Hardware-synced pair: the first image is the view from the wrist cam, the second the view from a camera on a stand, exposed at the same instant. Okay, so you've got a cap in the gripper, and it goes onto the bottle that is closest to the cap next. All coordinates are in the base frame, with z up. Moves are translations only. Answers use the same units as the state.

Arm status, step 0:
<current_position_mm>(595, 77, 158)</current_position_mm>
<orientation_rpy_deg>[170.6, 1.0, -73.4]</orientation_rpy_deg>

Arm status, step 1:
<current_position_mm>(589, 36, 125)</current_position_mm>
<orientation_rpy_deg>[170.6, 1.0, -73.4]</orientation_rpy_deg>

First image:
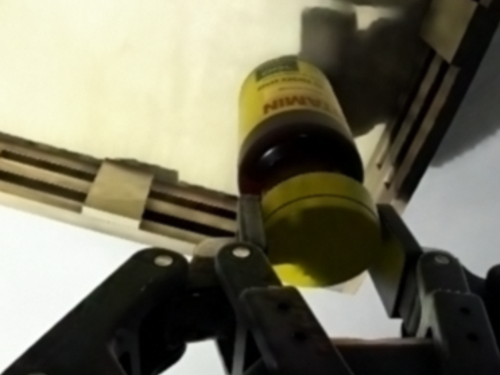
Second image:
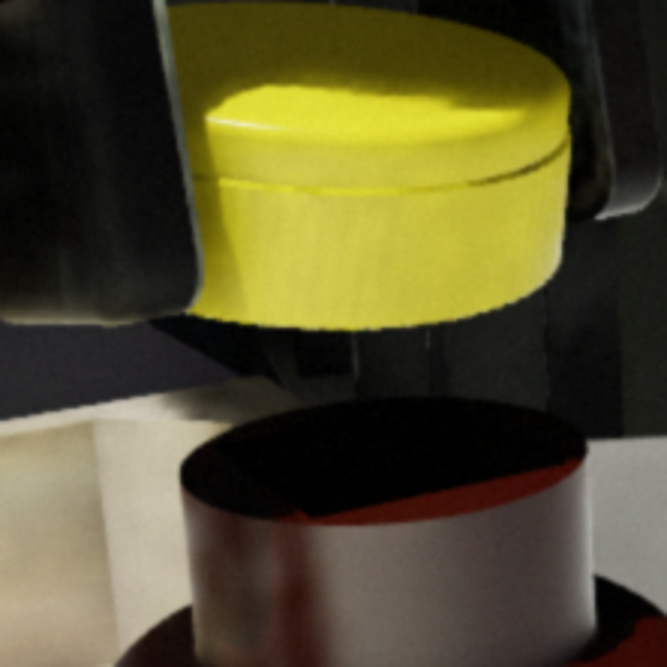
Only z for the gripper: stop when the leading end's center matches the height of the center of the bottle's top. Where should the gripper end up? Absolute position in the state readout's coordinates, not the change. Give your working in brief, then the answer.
Now at (589, 36, 125)
Move by (0, 0, -17)
x: 589 + 0 = 589
y: 36 + 0 = 36
z: 125 - 17 = 108
=> (589, 36, 108)

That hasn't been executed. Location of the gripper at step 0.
(595, 77, 158)

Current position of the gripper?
(589, 36, 125)

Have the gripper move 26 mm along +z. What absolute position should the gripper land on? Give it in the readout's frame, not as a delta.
(589, 36, 151)
